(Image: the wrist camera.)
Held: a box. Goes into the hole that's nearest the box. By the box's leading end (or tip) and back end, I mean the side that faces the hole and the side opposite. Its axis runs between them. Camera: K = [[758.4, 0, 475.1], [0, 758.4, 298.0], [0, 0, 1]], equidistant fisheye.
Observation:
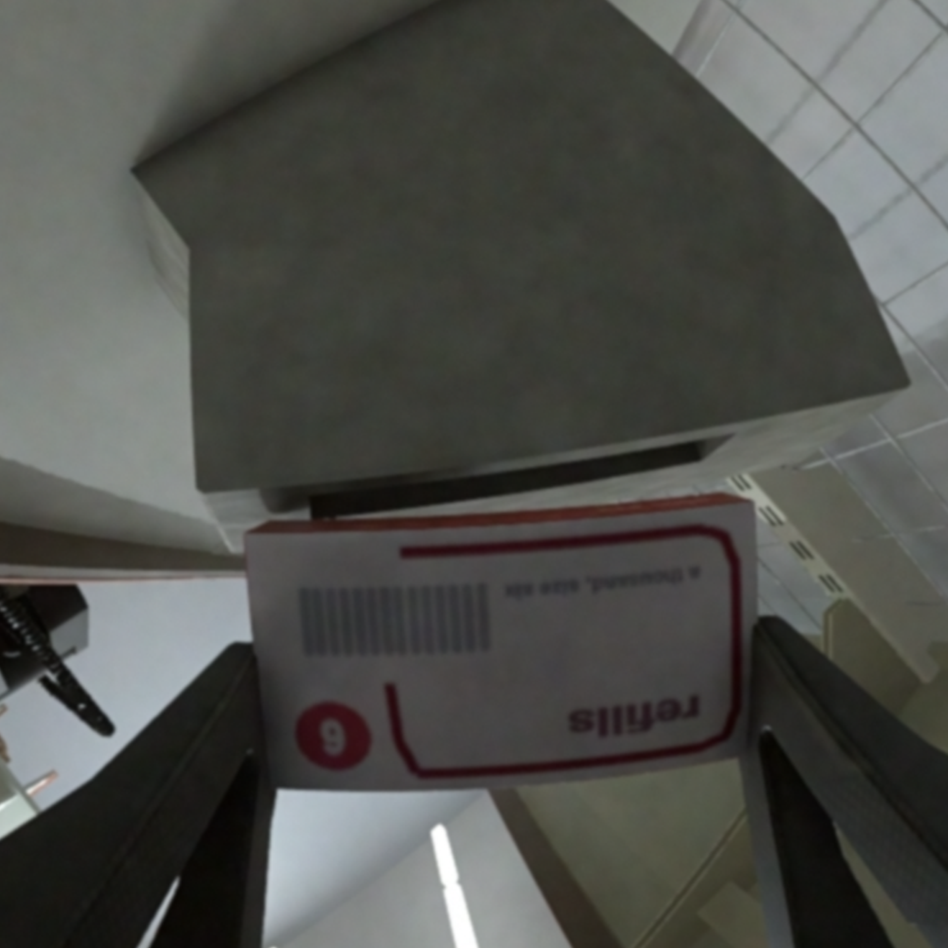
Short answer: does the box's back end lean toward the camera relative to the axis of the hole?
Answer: No
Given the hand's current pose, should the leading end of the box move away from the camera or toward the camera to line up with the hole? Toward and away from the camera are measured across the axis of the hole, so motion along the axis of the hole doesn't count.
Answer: Away
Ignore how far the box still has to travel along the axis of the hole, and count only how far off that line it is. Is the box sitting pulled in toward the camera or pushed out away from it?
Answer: Pulled in toward the camera, 13 mm.
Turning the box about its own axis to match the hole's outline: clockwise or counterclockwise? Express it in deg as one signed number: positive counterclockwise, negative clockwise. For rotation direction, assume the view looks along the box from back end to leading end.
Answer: -13
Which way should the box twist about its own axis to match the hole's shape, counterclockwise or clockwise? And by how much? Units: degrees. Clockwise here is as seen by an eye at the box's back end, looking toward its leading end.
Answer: Clockwise, 13 deg
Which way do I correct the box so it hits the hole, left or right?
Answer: right
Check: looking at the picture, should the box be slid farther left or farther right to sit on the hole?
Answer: Farther right
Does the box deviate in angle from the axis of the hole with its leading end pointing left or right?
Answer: Right
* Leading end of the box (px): [500, 517]
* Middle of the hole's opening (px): [532, 480]
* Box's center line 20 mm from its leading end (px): [508, 661]
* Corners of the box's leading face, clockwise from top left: [242, 531], [268, 519], [723, 491], [756, 499]
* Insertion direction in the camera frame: [-0.20, -0.85, 0.48]
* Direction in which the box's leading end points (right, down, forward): [-0.06, -0.99, 0.16]
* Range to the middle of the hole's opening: 11.5 cm
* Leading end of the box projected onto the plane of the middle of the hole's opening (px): [489, 465]
